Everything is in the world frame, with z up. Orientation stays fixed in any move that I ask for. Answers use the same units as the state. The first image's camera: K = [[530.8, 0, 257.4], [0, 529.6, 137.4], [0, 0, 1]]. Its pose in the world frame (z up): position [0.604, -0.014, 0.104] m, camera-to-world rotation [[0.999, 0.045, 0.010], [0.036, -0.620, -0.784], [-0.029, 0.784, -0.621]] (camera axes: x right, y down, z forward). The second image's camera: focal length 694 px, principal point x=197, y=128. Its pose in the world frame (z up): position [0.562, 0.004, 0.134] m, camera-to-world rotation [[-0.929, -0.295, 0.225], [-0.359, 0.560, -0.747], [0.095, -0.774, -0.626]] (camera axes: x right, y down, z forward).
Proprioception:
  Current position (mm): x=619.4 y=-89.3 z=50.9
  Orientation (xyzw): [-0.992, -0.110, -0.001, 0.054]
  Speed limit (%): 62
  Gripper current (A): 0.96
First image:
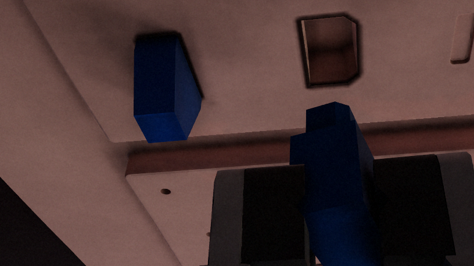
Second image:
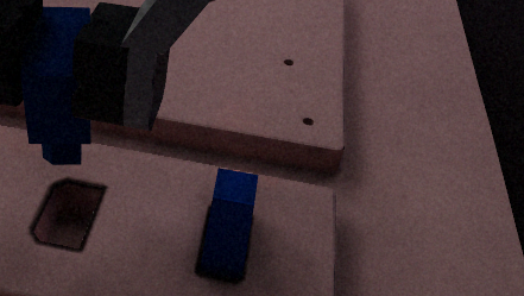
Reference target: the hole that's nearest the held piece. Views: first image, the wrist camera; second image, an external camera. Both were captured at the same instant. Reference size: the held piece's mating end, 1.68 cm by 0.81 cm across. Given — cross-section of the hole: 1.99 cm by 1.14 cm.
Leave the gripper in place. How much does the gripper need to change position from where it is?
x=0.0 y=0.0 z=0.0
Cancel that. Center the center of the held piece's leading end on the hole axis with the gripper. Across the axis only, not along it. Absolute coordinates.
x=619.0 y=-89.4 z=50.9
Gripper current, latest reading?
0.96 A
